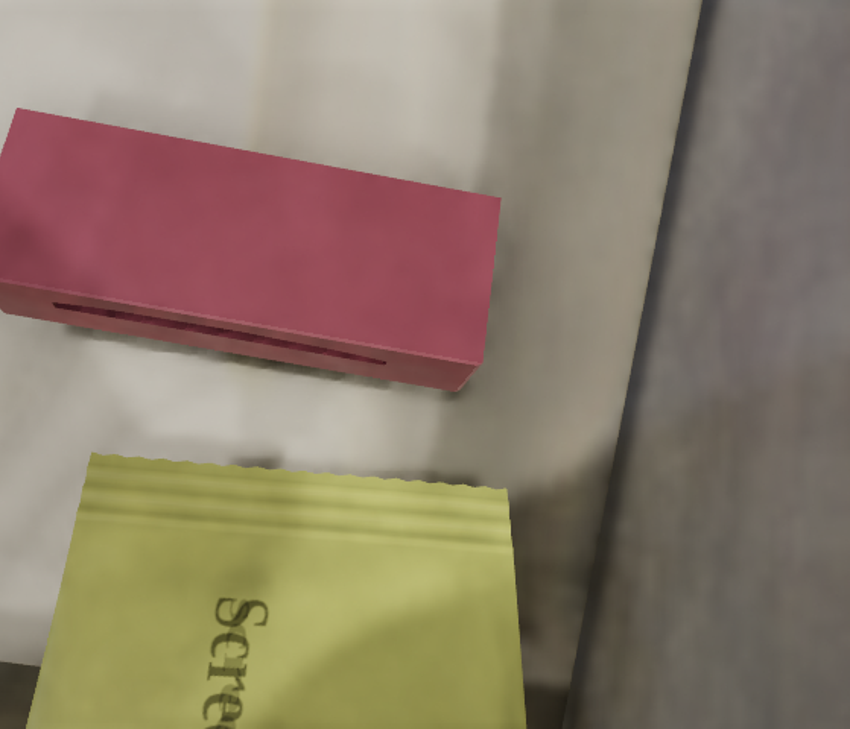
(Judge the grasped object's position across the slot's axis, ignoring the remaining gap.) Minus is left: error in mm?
16.8 mm
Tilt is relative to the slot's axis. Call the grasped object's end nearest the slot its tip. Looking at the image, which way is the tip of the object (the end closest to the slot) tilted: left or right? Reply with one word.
left
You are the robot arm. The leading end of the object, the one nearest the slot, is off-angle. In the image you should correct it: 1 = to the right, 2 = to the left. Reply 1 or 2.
1
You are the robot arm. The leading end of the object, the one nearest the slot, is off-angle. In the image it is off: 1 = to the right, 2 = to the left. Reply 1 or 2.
2
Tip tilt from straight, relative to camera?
12.3° away from the camera.
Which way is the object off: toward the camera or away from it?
Toward the camera, 29.8 mm.
